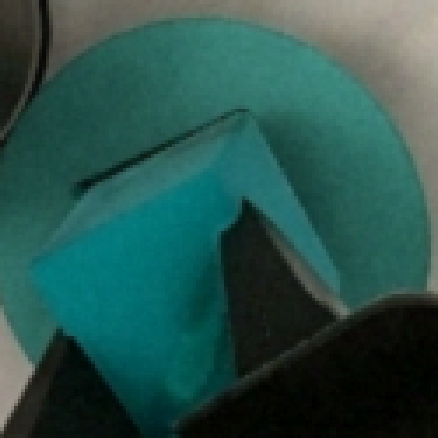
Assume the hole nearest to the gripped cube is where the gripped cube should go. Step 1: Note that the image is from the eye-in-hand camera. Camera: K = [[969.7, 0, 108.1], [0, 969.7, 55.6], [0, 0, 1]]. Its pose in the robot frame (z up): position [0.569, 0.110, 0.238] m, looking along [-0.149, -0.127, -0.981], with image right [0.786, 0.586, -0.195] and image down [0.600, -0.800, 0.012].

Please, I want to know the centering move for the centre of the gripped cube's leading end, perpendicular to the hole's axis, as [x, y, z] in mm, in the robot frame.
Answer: [-0.9, -4.4, 0.0]

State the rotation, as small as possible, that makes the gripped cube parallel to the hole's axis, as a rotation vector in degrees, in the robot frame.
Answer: [-10, 0, 0]

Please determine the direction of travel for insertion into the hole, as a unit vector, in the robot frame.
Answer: [0.00, 0.00, -1.00]

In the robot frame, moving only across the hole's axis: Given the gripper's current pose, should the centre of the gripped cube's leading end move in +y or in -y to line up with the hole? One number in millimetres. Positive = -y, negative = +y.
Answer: +4.4

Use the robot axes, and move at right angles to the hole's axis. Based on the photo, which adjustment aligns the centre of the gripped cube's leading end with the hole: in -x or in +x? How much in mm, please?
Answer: -x, 0.9 mm

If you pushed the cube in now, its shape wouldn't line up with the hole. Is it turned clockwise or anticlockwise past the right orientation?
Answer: It's turned anticlockwise past it.

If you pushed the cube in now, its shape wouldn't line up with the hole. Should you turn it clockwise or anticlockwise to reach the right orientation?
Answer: Turn it clockwise.

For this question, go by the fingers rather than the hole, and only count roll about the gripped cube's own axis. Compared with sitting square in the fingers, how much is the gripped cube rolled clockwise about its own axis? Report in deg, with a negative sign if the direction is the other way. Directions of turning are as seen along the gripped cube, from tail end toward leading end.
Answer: +9

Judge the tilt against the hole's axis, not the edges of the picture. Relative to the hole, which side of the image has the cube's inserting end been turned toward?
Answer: Right

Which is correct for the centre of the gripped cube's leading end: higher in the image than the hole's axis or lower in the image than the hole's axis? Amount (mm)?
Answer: higher, 3.0 mm

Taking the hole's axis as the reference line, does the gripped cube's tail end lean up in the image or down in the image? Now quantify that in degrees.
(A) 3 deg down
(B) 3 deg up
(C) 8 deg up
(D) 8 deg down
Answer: D

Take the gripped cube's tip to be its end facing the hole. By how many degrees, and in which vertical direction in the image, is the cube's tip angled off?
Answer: 8° up

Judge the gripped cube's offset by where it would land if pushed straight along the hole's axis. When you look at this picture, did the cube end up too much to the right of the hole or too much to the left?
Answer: right

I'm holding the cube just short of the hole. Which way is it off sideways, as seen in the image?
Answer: Right.

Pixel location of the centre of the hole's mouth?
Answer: (199, 239)

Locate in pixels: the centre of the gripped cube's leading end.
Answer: (211, 233)

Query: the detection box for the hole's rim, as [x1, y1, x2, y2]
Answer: [68, 104, 337, 370]

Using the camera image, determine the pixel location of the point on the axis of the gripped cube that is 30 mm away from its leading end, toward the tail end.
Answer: (175, 290)

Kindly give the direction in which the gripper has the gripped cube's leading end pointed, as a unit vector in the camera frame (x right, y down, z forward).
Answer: [0.30, -0.15, 0.94]

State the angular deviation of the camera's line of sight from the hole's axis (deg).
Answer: 13 deg

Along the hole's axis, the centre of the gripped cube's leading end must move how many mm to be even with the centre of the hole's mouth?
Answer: Can't tell exactly from nearly end-on: roughly 3 to 26 mm. A side view would help.

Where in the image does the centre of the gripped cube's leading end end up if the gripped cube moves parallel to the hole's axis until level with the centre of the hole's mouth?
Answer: (215, 225)

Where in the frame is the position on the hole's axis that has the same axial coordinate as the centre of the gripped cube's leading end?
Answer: (194, 247)
